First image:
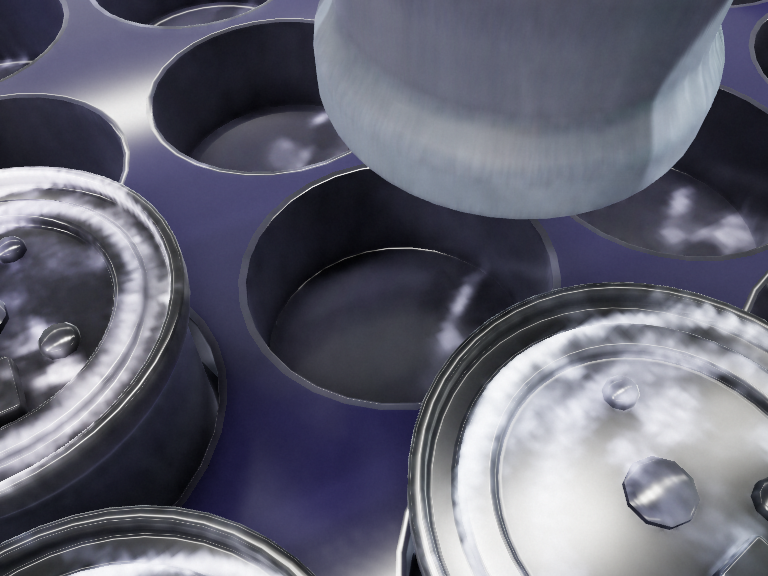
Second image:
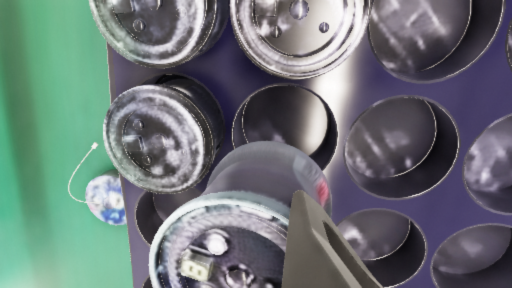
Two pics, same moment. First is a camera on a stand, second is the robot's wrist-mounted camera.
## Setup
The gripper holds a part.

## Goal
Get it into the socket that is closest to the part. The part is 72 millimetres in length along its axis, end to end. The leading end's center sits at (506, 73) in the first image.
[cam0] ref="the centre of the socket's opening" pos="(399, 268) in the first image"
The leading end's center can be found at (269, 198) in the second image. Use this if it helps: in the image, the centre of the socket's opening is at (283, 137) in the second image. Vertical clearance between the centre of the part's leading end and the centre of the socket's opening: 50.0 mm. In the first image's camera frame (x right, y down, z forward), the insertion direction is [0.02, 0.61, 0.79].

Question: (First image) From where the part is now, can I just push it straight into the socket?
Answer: Not yet. Swing the part's rear end 5° to the far side, pivoting on its leading end. Shift the part 20 mm left and 8 mm to the near side. Then push it straight in.
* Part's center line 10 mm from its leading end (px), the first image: (514, 28)
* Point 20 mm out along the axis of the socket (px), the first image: (398, 209)
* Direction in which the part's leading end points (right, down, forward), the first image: [0.01, 0.53, 0.85]
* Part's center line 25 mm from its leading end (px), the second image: (261, 220)
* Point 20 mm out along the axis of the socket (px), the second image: (282, 147)
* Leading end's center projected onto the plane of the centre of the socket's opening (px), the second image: (275, 163)
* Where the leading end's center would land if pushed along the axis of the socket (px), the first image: (482, 248)
